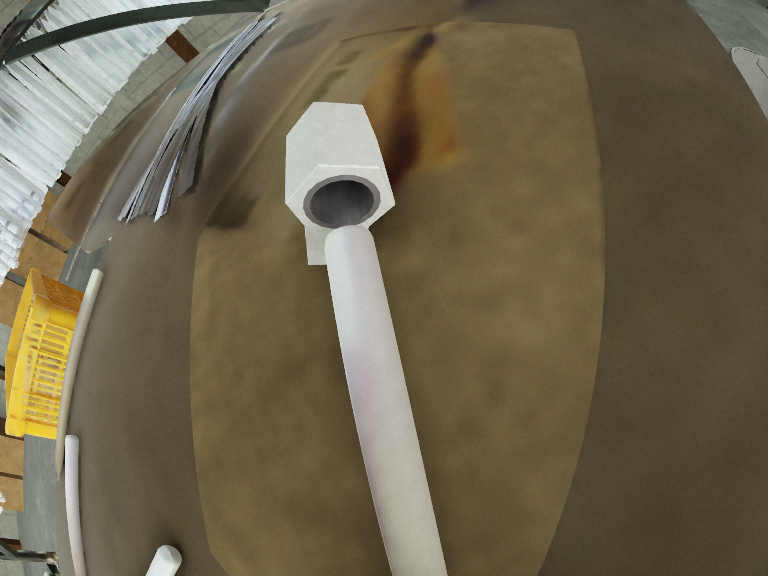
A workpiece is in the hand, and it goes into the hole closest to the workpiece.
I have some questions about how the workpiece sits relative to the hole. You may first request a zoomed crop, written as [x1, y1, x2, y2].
[150, 90, 460, 400]
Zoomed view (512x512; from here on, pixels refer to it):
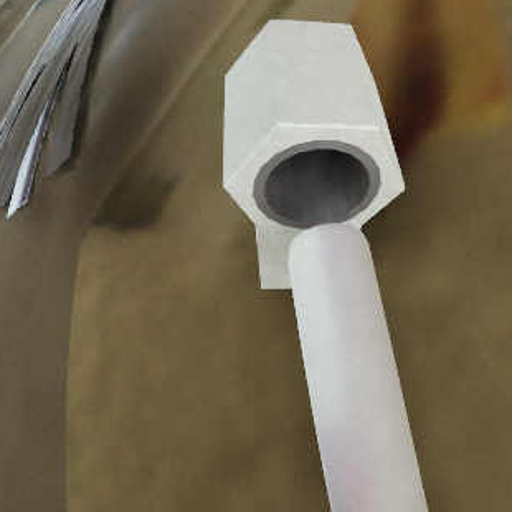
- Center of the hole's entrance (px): [317, 188]
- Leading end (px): [326, 240]
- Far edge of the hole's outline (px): [322, 221]
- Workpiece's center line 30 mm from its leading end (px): [365, 443]
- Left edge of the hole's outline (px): [264, 197]
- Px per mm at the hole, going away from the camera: 4.2
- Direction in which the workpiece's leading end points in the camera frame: [-0.21, -0.90, 0.37]
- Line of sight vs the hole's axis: 47°
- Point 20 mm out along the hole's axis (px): [333, 293]
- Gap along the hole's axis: 11 mm
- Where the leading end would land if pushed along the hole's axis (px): [317, 185]
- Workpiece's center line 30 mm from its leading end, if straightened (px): [359, 438]

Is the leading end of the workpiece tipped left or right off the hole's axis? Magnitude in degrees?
Left, 1°

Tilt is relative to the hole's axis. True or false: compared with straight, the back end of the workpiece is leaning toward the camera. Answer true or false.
false
